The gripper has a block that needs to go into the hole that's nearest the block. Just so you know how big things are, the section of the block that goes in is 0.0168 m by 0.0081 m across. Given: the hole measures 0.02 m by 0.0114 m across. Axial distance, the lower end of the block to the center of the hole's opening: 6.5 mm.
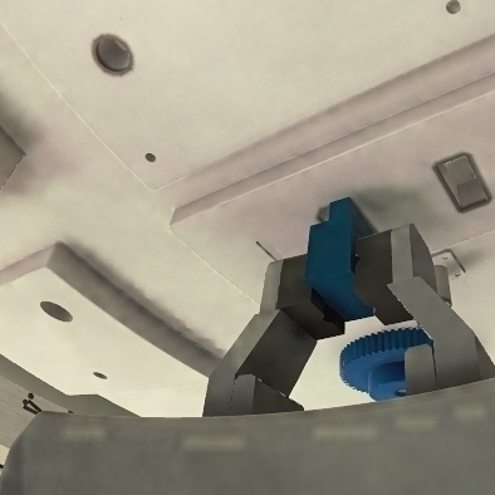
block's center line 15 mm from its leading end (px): (348, 262)
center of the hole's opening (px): (348, 227)
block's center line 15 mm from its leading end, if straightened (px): (349, 262)
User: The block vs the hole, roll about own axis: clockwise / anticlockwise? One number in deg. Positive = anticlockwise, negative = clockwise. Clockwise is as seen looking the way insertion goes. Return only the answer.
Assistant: -4
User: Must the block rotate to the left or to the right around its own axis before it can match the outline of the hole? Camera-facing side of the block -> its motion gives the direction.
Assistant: left
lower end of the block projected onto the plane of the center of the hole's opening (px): (350, 203)
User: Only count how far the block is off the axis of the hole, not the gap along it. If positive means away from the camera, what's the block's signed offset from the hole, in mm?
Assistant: -10.7 mm
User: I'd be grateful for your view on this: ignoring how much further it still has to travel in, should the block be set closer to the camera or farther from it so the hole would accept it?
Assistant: farther
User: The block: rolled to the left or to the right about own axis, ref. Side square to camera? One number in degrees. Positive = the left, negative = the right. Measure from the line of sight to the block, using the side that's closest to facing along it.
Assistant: 28
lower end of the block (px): (349, 219)
